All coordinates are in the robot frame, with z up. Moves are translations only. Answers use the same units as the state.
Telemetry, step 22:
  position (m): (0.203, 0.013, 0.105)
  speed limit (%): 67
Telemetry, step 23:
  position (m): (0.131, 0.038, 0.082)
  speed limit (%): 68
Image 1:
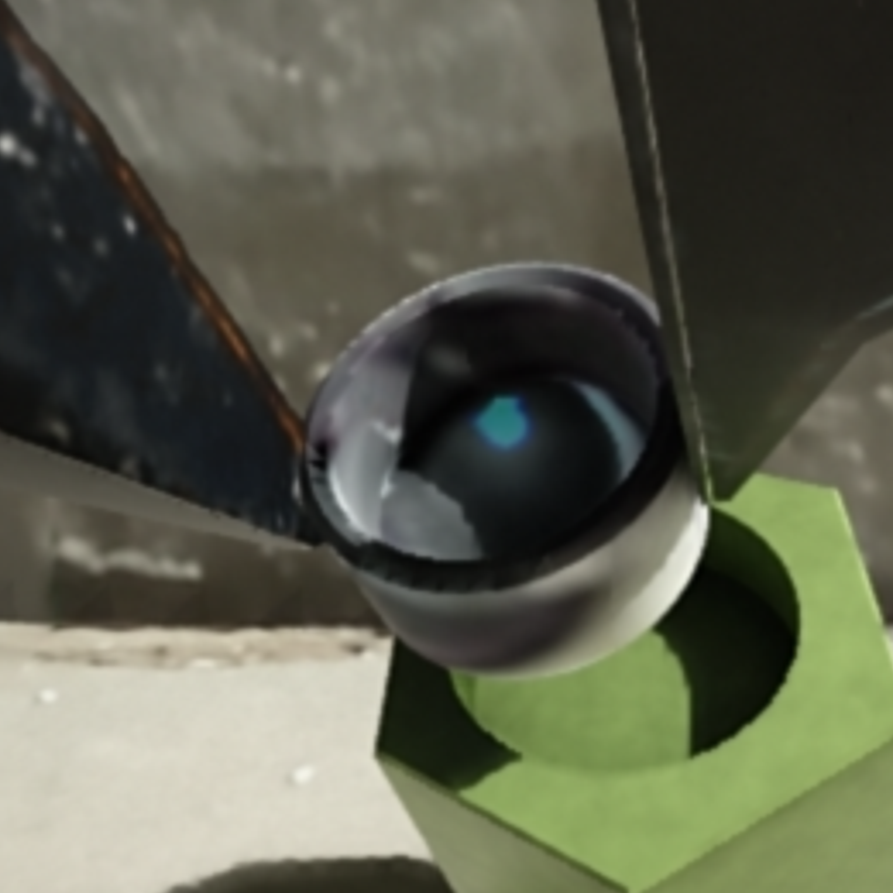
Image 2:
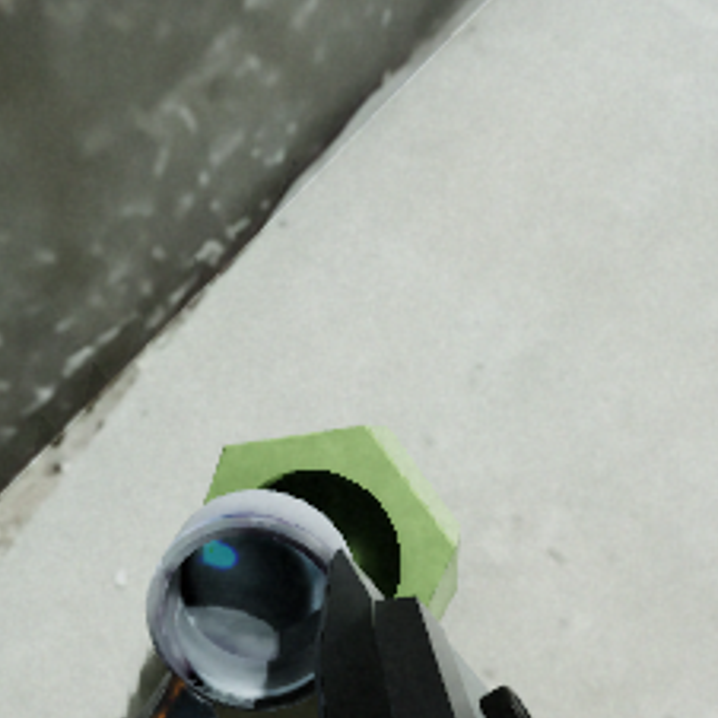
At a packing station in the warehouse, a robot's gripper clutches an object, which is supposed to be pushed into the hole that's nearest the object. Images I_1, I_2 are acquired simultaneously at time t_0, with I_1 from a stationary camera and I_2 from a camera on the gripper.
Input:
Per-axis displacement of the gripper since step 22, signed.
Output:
(-0.072, 0.025, -0.023)
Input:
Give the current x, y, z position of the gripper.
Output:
(0.131, 0.038, 0.082)
